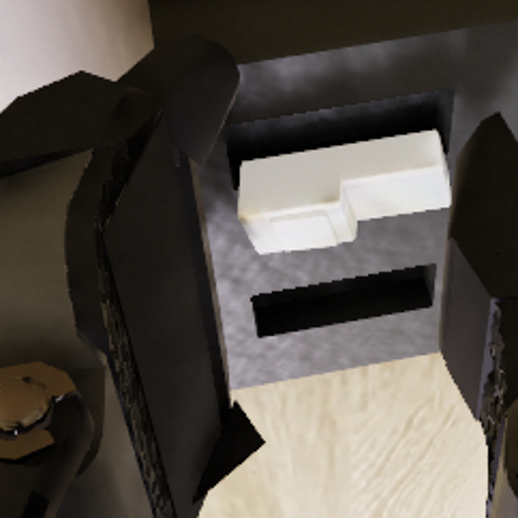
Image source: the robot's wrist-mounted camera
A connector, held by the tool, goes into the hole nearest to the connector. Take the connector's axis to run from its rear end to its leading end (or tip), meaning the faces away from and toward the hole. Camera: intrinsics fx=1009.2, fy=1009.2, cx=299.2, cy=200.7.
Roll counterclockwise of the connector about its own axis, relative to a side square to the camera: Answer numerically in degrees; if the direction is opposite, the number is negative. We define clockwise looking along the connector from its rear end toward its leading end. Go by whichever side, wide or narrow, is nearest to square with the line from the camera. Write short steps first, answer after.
Across its leading end, its midline runs from [250, 181] to [443, 149]
Square to the camera, that would run from [246, 167] to [444, 163]
So it's rolled about 13° counterclockwise
Answer: 13

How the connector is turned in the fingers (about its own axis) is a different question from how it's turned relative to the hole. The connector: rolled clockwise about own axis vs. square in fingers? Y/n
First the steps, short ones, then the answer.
Across its leading end, its midline runs from [250, 181] to [443, 149]
Square in the fingers, that would run from [246, 168] to [444, 162]
So it's rolled about 12° counterclockwise
Answer: No

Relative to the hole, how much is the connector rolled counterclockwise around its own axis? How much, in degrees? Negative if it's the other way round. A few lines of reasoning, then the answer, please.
Across its leading end, its midline runs from [250, 181] to [443, 149]
Matched to the hole, that would run from [246, 167] to [444, 163]
So it's rolled about 13° counterclockwise
Answer: 13

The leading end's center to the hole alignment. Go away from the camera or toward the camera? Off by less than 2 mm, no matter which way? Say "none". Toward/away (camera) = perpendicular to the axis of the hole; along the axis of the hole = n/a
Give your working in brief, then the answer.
Leading end at [344, 165], hole at [340, 141]
Gap along the axis ≈ 3.7 mm
Pushed straight in, it lands at [339, 144]
Its miss has a component of 2.9 px away from the camera
Scale that way ≈ 4.9 px/mm
Offset = 2.9 / 4.9 = 0.6 mm
Answer: none
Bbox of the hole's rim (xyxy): [223, 87, 455, 191]
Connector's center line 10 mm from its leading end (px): [345, 227]
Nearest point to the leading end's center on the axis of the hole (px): [346, 162]
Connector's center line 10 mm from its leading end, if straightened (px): [361, 226]
